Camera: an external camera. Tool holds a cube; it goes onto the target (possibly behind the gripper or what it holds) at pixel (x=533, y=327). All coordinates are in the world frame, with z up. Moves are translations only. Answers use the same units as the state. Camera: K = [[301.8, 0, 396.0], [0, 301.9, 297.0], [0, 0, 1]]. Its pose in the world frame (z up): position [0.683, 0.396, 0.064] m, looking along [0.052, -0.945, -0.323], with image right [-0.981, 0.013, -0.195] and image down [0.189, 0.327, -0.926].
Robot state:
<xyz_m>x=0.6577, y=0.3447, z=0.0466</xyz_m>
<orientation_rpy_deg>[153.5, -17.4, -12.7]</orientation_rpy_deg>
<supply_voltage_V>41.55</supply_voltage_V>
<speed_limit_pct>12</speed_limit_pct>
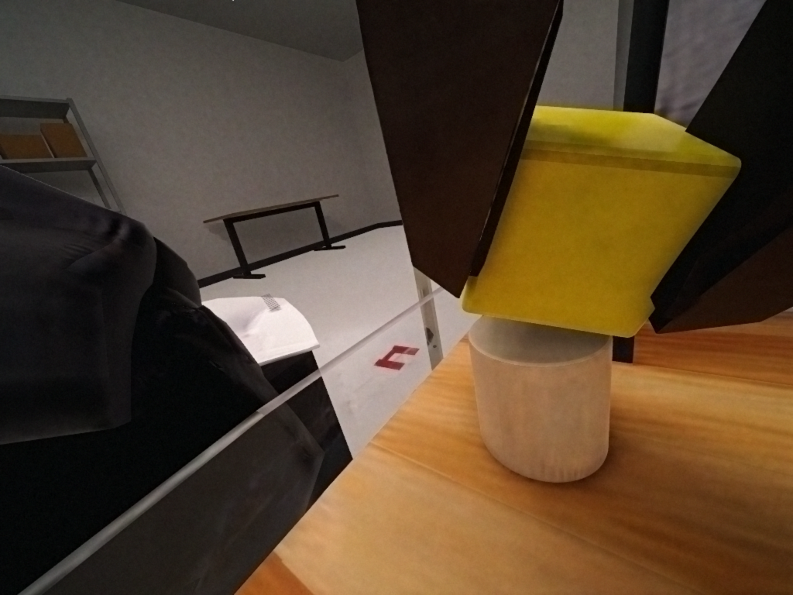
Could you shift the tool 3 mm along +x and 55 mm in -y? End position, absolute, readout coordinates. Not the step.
x=0.6607, y=0.2897, z=0.0466
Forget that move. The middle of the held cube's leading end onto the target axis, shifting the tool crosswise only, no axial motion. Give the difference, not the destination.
x=0.0004, y=0.0004, z=0.0000
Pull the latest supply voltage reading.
41.55 V
